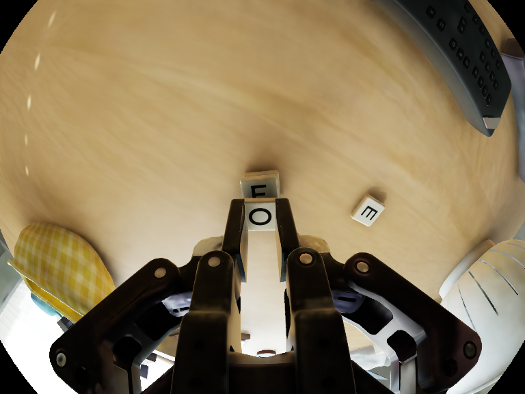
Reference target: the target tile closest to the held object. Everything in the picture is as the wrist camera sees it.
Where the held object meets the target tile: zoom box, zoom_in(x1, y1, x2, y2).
zoom_in(230, 170, 330, 270)
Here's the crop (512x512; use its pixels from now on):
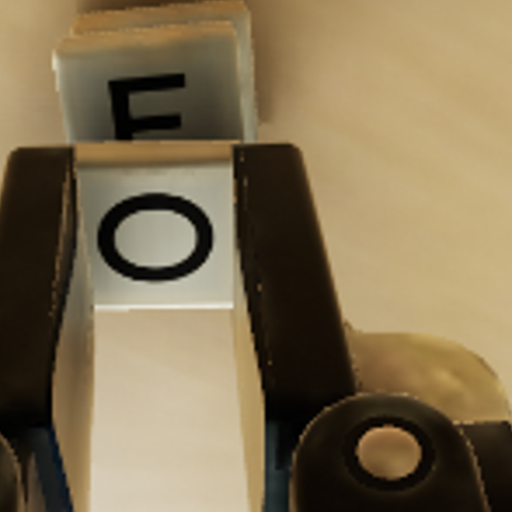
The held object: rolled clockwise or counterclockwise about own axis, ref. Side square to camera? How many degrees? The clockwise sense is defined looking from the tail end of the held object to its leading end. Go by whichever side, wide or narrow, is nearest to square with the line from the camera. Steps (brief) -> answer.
Across its leading end, its midline runs from (65, 218) to (245, 215)
Square to the camera, that would run from (65, 218) to (245, 214)
So it's rolled about 0°
So: 0°
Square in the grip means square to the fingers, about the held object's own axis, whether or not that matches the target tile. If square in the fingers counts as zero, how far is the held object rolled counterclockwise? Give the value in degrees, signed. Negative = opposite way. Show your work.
Across its leading end, its midline runs from (65, 218) to (245, 215)
Square in the fingers, that would run from (65, 219) to (246, 213)
So it's rolled about 1° clockwise
So: -1
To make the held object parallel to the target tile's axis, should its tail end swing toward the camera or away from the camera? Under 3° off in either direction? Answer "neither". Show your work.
If it were straight, the held object would be seen about 34° from end-on
It's seen about 33° from end-on
Its tail end leans 34 - 33 = 1° toward the camera, so its leading end points away from the camera
So: neither
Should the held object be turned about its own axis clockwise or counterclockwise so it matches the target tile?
counterclockwise
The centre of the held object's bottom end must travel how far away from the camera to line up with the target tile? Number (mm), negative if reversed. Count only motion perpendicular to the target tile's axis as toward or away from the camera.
-8.5
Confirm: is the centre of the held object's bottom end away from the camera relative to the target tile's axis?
yes
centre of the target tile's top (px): (153, 124)
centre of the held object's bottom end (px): (155, 216)
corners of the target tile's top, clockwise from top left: (49, 51), (239, 32), (249, 192), (75, 209)
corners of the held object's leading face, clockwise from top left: (60, 138), (248, 135), (243, 287), (70, 290)
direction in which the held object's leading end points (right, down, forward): [-0.02, -0.49, 0.87]
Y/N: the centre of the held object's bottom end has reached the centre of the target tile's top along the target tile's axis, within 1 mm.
no
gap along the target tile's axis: 4.3 mm
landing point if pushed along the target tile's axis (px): (155, 194)
